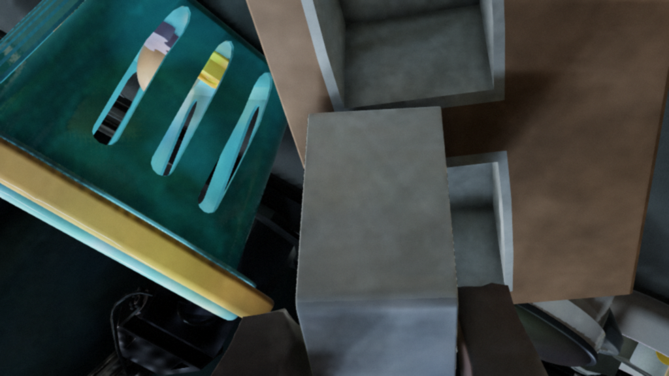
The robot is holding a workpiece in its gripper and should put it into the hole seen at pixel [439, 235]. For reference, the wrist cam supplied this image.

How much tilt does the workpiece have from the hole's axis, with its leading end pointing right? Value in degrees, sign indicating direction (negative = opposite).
0

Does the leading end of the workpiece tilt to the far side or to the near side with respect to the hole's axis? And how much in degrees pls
0°

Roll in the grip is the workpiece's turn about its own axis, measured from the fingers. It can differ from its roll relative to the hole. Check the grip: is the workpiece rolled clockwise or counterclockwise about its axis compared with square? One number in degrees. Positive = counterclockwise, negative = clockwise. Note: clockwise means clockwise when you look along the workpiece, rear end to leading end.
1

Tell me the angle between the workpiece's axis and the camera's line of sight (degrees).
49

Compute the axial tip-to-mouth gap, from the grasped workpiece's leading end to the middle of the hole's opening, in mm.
2.7

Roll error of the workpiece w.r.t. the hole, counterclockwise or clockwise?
clockwise

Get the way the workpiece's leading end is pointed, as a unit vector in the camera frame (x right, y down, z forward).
[0.03, -0.76, 0.65]

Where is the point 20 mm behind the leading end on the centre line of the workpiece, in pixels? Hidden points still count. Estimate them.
[381, 274]

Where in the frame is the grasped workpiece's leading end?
[380, 181]

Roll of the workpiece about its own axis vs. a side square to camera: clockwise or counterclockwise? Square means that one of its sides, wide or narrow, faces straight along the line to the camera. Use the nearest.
counterclockwise

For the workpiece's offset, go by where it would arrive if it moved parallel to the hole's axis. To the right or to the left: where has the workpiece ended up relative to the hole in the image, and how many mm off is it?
To the left, 10.5 mm

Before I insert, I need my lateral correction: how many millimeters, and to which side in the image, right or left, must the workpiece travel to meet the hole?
10.5 mm, right

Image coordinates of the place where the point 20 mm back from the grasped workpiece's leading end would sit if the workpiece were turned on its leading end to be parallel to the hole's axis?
[382, 274]

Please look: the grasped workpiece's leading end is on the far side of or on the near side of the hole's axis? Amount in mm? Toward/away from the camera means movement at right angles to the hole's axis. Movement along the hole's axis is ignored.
21.1 mm to the near side

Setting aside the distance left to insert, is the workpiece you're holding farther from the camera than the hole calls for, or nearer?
Nearer

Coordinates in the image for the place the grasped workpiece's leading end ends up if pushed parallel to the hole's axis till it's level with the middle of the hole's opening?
[380, 169]

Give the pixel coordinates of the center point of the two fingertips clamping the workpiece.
[382, 286]

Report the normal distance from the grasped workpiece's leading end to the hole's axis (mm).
23.6
